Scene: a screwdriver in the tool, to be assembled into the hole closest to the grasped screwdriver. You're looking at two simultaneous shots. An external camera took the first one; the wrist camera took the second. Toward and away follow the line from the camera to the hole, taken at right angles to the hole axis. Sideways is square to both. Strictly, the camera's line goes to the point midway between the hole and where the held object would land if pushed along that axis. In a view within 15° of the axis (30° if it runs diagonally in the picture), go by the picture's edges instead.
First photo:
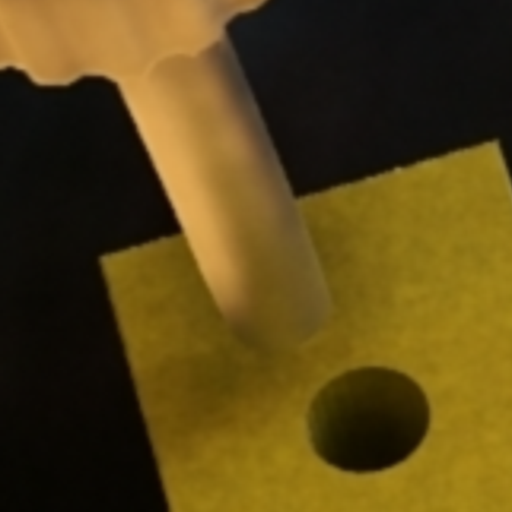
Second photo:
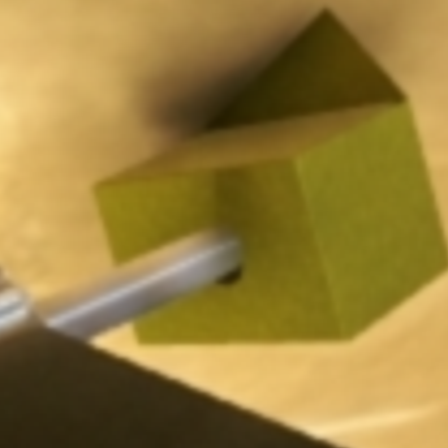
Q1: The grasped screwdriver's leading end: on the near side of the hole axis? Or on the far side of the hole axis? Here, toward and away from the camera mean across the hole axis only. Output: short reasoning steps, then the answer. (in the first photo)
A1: The first photo: leading end at (278, 308), hole at (367, 419)
The second photo: leading end at (223, 248), hole at (220, 259)
Let g be the gap along the axis, d the offset away from the first photo's camera, and s the offset to the right in the first photo
s ≈ -4.1 mm
In the first photo it looks 9.6 mm out along the axis: 0.52 g + 0.86 d + 0.01 s = 9.6
In the second photo it looks -1.4 mm out along the axis: 0.67 g - 0.69 d + 0.26 s = -1.4
Solving: g = 6.8 mm, d = 7.1 mm
Answer: far side
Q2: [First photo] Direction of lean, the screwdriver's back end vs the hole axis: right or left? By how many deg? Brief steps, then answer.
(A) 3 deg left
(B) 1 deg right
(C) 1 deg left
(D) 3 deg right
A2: Leading end at (278, 308)
30 mm back along its center line: (187, 94)
If it were straight, that would be at (212, 84)
The difference has a component of 26.5 px left
At about 14.55 px/mm, that's 26.5 / 14.55 = 1.8 mm
Its back end leans asin(1.8 / 30) = 3° that way, so its leading end points right
Answer: A
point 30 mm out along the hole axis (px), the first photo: (307, 203)
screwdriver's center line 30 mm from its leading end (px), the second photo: (100, 304)
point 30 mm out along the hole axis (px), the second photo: (106, 325)
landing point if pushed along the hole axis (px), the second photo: (247, 234)
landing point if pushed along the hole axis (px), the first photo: (292, 355)
